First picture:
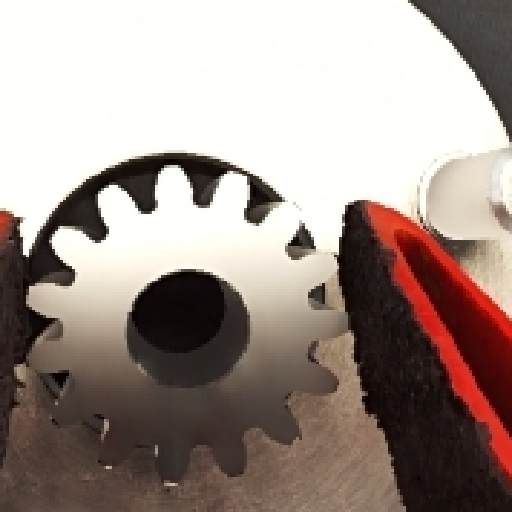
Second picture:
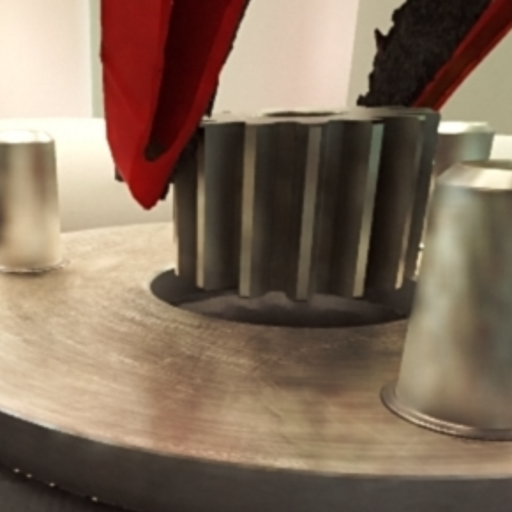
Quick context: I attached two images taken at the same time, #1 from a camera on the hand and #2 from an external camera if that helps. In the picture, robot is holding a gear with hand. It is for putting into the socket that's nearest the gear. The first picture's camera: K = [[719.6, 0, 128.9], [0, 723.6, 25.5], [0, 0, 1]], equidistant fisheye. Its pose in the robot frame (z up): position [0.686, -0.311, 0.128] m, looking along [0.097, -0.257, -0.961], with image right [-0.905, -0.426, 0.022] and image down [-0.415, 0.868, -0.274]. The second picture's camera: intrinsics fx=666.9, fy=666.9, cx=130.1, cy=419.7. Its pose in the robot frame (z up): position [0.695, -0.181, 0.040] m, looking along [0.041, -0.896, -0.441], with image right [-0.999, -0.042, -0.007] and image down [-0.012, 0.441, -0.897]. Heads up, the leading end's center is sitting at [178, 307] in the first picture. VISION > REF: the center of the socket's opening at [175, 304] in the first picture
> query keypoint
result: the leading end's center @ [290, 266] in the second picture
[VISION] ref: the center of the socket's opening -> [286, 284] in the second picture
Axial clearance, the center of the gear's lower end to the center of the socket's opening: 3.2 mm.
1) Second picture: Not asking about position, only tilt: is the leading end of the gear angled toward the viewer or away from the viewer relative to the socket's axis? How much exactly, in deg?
2 degrees away
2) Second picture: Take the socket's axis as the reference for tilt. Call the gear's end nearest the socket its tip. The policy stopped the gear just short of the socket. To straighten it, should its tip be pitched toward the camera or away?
Its tip should be pitched toward the camera.
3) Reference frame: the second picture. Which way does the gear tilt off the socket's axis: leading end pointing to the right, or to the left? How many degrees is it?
1 degree right
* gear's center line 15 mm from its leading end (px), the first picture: [183, 319]
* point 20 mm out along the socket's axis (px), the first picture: [187, 319]
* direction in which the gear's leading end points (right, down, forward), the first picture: [0.02, 0.27, 0.96]
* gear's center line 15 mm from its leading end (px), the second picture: [296, 180]
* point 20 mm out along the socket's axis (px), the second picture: [297, 168]
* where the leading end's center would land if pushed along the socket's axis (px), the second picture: [288, 284]
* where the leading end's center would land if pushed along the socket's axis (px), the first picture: [176, 304]
